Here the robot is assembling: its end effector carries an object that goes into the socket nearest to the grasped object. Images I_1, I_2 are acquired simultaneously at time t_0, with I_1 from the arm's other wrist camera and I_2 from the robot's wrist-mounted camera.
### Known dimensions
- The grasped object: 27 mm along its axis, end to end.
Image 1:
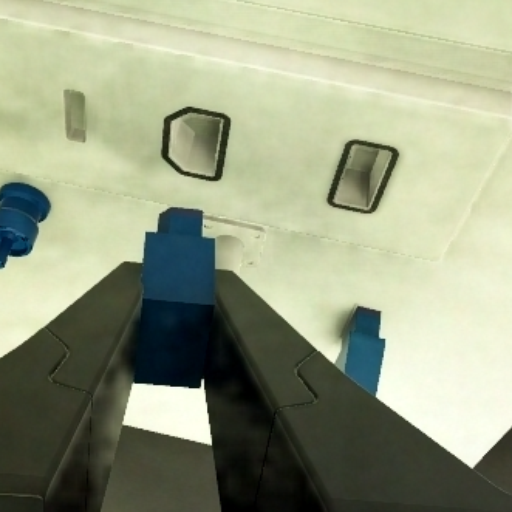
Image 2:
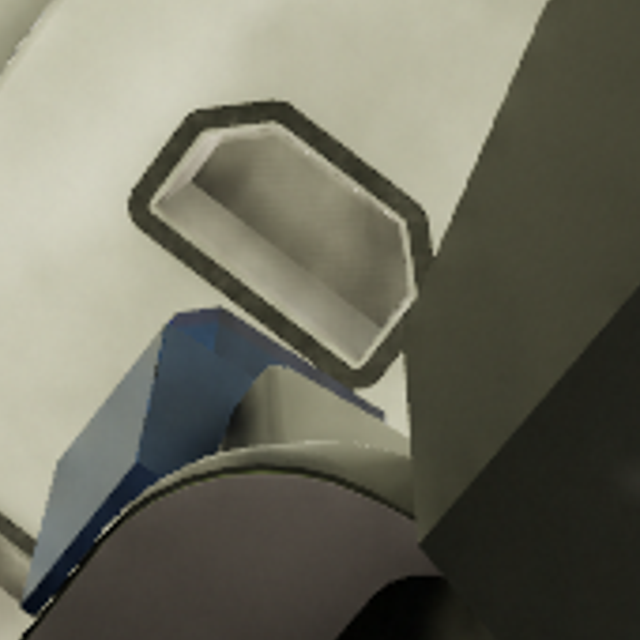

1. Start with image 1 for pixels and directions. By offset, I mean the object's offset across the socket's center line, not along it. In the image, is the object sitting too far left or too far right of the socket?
Right

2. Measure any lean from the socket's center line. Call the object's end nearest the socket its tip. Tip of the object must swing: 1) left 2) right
2

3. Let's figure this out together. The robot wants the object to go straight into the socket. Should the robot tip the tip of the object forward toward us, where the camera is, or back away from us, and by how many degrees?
Forward toward us, 14.9 degrees.

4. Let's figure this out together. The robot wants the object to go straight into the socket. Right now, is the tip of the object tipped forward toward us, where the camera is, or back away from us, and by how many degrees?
Back away from us, 14.9 degrees.

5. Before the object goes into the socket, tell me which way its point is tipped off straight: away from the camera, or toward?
Away

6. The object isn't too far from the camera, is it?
No, it isn't.

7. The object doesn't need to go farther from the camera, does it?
Yes, it does.
